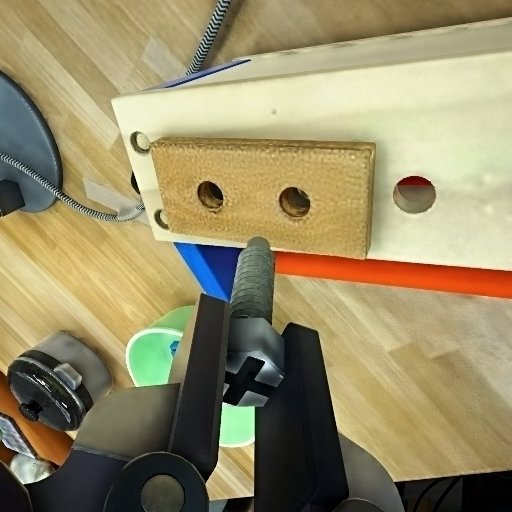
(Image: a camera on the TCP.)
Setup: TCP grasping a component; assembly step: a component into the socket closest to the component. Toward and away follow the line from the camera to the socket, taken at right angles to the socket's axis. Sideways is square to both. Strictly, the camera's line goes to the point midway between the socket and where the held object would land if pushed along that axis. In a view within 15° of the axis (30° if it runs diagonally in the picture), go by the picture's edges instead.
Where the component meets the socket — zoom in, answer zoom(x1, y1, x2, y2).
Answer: zoom(130, 120, 320, 310)
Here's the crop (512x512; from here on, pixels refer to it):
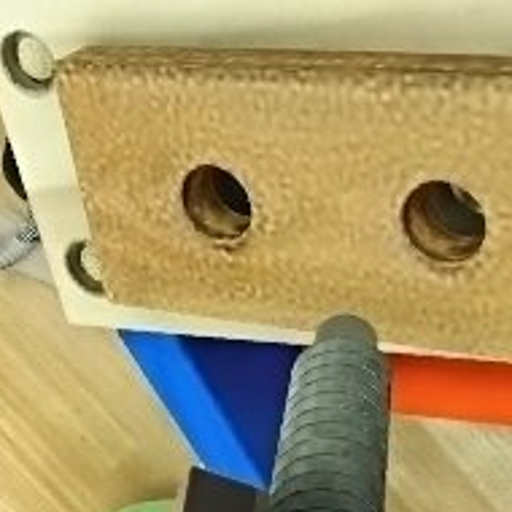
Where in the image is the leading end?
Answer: (346, 338)
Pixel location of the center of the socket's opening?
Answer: (442, 223)
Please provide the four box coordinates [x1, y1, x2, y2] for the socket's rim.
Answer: [401, 182, 484, 263]
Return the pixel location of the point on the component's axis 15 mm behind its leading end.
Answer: (337, 418)
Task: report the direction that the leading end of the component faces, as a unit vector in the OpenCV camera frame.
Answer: [0.07, -0.57, 0.82]
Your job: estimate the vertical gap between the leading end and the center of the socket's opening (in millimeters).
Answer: 33
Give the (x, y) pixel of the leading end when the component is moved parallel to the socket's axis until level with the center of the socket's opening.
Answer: (445, 221)
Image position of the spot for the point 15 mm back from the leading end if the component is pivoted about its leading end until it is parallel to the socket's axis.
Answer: (287, 408)
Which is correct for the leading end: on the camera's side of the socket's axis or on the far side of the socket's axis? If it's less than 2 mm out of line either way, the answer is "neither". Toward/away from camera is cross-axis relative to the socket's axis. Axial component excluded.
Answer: neither
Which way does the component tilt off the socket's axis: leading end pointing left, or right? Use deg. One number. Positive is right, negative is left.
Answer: -18
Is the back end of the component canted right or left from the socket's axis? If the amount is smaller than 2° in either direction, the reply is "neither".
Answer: right
